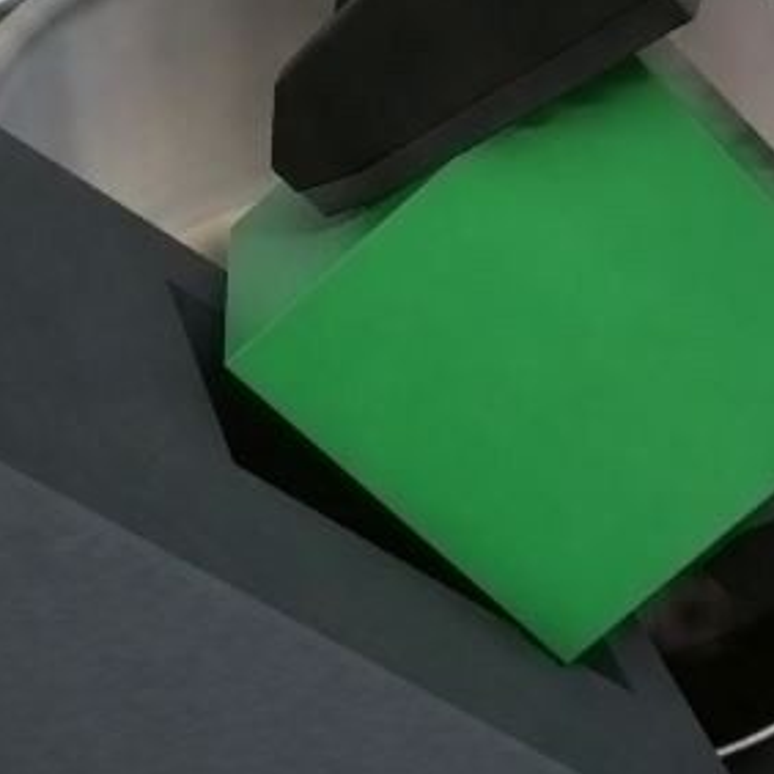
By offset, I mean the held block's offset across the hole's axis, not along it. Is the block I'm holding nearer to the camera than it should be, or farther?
It's nearer than it should be.
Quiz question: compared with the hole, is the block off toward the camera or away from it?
Toward it
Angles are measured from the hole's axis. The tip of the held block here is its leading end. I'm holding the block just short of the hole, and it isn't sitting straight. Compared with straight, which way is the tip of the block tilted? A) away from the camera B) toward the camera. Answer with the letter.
A
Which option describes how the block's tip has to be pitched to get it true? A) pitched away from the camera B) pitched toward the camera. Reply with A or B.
B
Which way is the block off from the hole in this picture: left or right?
left
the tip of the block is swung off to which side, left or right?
left
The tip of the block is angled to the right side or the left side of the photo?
It is angled to the left side.
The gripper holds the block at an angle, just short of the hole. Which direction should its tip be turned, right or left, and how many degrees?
Right, 8.1 degrees
